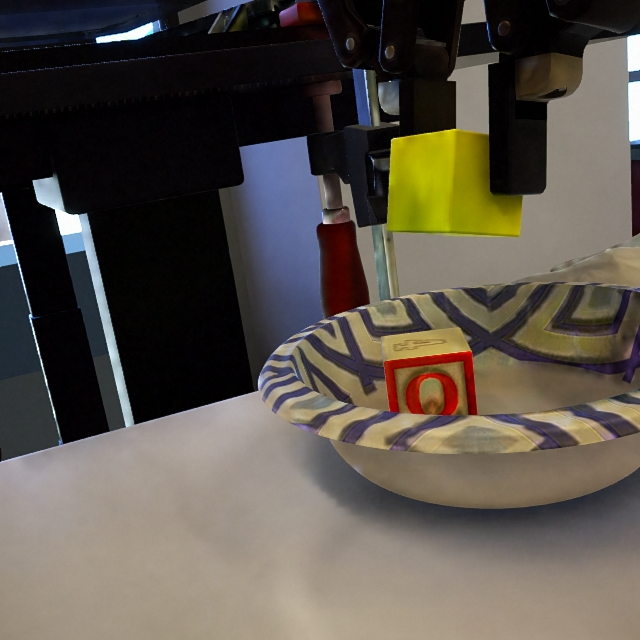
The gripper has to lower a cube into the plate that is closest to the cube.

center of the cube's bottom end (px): (452, 234)
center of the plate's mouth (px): (487, 340)
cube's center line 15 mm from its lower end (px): (454, 186)
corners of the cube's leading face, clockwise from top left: (385, 232), (449, 232), (521, 237), (454, 236)
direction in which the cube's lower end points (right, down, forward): [-0.04, 0.99, 0.10]
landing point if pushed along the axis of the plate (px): (461, 343)
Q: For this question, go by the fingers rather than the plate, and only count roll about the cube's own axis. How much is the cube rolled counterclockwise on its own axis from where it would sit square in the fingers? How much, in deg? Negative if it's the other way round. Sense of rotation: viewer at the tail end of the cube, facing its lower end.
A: -8.4
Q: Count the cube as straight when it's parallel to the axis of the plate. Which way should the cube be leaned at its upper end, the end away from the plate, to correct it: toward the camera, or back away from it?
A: Toward the camera
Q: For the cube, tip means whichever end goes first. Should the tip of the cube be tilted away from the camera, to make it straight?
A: Yes
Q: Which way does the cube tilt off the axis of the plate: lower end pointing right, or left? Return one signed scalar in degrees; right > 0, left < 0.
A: -8.2
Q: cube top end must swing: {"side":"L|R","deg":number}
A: {"side":"L","deg":8.2}
